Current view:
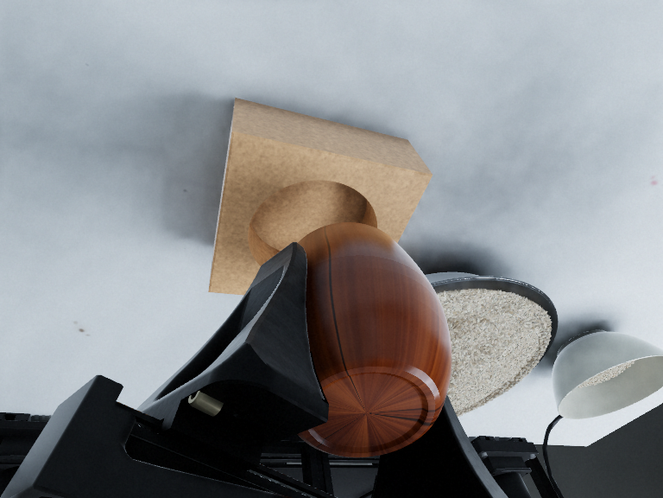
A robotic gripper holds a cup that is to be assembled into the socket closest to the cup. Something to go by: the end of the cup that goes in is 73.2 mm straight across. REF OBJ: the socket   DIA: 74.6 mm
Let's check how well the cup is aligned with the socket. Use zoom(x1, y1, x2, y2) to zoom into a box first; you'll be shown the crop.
zoom(130, 108, 520, 498)
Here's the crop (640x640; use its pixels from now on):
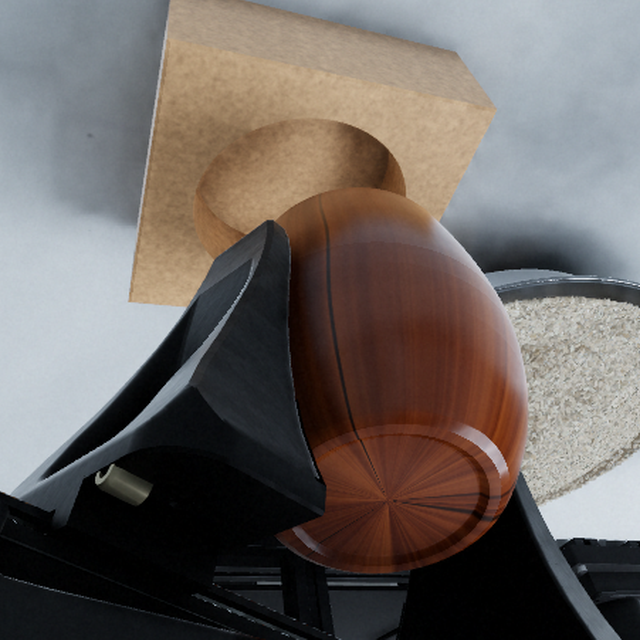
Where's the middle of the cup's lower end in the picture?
[352, 276]
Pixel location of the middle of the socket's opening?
[302, 212]
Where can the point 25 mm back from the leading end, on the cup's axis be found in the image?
[360, 326]
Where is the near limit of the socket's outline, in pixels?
[279, 121]
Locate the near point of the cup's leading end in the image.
[335, 187]
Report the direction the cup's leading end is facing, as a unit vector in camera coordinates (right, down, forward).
[-0.06, -0.50, 0.87]
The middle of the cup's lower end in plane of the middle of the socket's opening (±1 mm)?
no
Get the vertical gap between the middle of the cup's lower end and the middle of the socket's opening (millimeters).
32.5
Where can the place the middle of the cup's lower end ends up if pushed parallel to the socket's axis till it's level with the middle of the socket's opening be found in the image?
[335, 212]
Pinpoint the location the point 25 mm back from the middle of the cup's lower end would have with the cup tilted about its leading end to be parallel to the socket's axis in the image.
[369, 338]
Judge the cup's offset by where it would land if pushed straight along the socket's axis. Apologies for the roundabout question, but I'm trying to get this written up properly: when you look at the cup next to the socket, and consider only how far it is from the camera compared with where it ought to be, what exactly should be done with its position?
Move it closer to the camera
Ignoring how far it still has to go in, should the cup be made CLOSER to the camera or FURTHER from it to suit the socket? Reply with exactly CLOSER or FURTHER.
CLOSER
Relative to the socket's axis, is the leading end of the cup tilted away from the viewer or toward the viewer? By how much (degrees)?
12° away
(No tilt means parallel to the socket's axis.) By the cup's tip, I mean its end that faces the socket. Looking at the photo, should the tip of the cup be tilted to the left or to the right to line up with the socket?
To the left.
